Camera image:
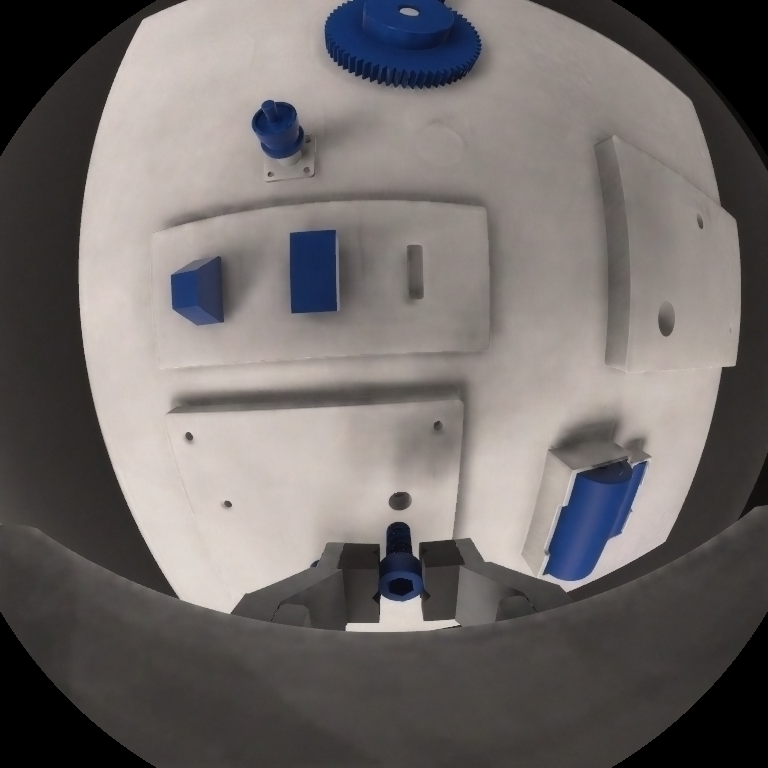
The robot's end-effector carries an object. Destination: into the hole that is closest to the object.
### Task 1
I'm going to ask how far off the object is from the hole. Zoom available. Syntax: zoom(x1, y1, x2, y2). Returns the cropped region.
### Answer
zoom(290, 450, 470, 630)
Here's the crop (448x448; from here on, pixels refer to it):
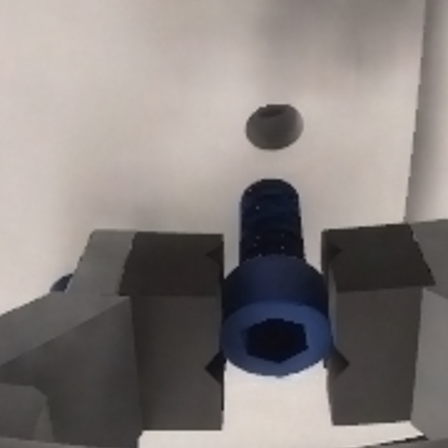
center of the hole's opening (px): (275,127)
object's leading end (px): (269,200)
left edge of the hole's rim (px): (246,134)
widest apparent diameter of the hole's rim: 58 px
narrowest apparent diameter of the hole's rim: 45 px
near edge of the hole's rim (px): (270,105)
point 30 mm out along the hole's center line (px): (310,269)
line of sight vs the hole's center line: 38°
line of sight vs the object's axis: 34°
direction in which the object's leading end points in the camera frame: [0.02, -0.12, 0.99]
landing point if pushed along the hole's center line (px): (255,134)
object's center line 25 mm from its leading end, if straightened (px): (300,341)
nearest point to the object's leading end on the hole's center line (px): (291,193)
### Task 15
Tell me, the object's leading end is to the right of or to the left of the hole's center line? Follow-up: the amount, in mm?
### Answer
left, 3.1 mm
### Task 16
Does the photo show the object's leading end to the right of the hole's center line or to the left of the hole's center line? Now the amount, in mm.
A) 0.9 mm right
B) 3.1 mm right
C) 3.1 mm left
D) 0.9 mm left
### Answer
C
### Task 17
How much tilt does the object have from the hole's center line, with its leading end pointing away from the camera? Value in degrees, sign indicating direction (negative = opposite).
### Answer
9
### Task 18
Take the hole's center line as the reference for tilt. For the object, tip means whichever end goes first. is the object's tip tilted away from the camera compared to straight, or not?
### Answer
yes
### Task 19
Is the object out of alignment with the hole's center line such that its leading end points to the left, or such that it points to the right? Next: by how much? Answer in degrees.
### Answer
right, 5°
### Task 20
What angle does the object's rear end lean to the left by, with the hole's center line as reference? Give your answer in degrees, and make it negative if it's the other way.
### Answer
5
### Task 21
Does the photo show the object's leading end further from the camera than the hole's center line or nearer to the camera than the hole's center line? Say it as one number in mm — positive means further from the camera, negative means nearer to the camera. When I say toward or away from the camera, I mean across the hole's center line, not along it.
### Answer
0.3
